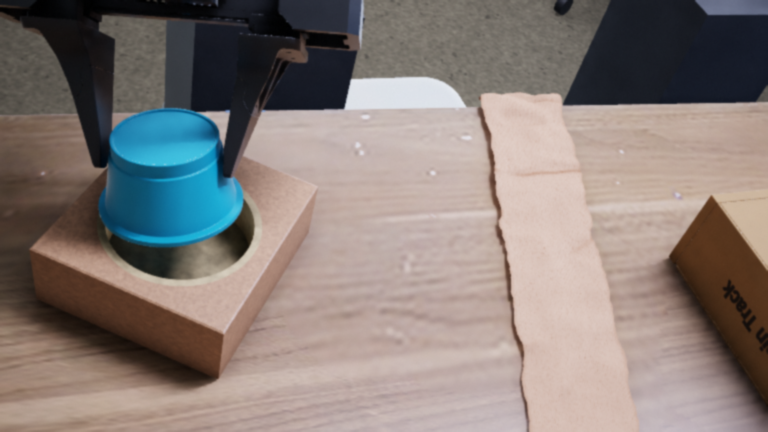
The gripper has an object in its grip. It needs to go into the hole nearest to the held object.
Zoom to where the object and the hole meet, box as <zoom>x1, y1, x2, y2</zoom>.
<zoom>0, 40, 350, 390</zoom>
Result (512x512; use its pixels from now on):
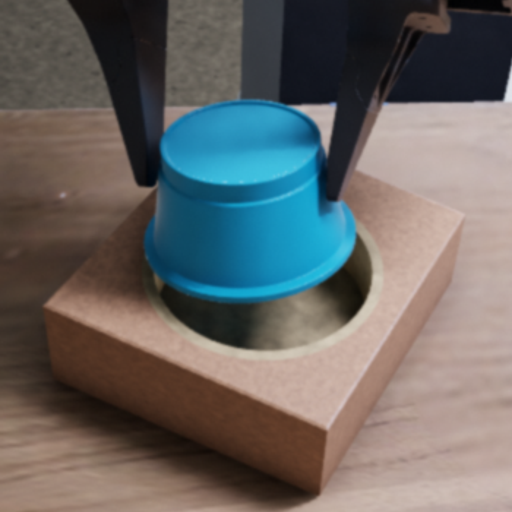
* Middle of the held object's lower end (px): (252, 237)
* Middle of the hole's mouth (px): (265, 267)
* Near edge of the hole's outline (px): (262, 350)
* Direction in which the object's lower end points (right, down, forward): [-0.07, 0.79, 0.61]
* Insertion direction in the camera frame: [-0.20, 0.67, 0.71]
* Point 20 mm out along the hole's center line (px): (267, 229)
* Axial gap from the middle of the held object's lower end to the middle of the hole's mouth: 8 mm
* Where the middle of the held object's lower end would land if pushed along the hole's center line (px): (251, 252)
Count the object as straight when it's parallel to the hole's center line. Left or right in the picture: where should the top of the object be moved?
Right
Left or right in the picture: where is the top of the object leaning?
Left
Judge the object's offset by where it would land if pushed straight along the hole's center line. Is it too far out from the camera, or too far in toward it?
Too far out from the camera, 7 mm.
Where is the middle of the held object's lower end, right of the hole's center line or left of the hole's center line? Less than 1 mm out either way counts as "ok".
Left
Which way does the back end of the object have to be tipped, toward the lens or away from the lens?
Toward the lens
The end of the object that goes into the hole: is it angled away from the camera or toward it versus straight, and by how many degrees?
Toward the camera, 10°
